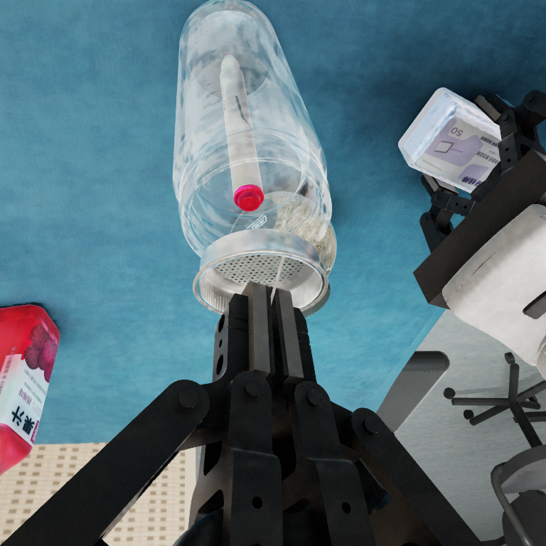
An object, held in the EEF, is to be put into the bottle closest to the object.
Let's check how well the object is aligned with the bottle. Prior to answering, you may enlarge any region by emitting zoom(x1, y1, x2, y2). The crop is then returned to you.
zoom(90, 100, 370, 380)
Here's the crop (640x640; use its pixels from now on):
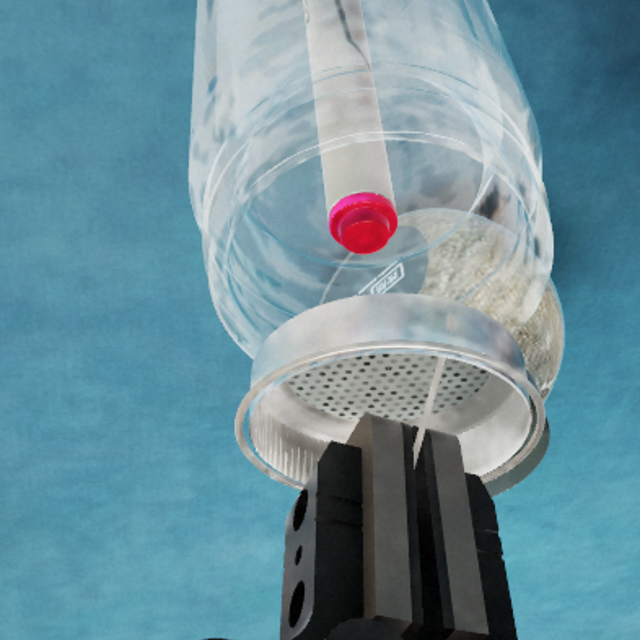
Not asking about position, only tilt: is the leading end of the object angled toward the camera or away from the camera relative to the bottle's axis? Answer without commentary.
toward
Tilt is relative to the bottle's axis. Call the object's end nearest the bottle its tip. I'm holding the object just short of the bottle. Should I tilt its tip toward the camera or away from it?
Away from the camera.
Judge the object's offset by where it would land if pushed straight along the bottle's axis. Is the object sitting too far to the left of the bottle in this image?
Yes
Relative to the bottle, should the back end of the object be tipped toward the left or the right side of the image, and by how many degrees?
Toward the right side, 6 degrees
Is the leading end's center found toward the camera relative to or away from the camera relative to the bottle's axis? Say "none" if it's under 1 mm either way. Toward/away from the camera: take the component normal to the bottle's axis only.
away
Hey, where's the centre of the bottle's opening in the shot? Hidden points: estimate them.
(384, 278)
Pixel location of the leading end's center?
(388, 366)
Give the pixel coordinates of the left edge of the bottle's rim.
(229, 303)
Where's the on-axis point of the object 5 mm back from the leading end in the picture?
(389, 390)
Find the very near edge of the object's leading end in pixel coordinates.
(372, 286)
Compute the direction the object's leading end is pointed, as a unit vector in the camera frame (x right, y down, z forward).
[-0.05, -0.84, 0.54]
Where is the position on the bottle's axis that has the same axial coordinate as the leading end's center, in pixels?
(391, 316)
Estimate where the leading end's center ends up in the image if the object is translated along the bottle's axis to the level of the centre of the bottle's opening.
(382, 328)
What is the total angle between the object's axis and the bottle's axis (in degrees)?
12
